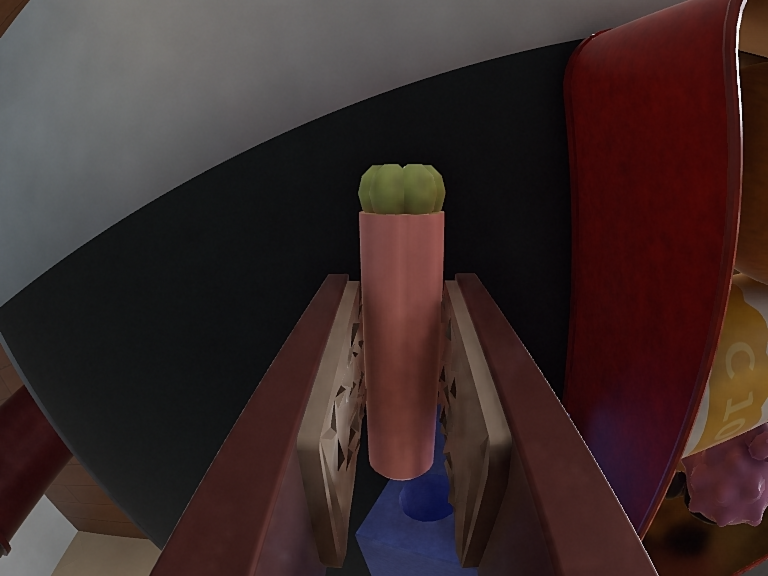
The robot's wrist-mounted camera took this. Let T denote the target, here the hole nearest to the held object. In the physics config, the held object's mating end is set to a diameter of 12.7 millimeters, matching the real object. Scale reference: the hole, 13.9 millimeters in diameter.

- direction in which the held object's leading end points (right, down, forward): [0.01, 0.96, 0.26]
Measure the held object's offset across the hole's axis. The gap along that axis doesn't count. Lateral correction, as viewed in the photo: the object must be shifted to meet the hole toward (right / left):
Right
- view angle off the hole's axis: 38°
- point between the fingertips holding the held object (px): (401,337)
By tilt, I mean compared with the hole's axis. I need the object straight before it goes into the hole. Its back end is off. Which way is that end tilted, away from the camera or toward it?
Away from the camera.
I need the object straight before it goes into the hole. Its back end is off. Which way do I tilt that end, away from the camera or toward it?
Toward the camera.
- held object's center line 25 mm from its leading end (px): (402,349)
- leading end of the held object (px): (401,463)
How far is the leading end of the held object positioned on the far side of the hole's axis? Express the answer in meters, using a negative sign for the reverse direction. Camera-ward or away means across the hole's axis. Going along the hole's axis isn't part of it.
-0.0020
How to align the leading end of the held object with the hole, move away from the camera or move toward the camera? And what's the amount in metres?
away, 0.0020 m
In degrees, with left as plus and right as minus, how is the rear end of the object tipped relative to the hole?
-8°
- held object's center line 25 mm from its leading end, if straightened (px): (381,359)
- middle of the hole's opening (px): (429,496)
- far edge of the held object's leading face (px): (398,444)
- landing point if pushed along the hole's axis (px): (409,507)
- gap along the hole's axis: 0.0148 m
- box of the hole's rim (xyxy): [398, 474, 461, 521]
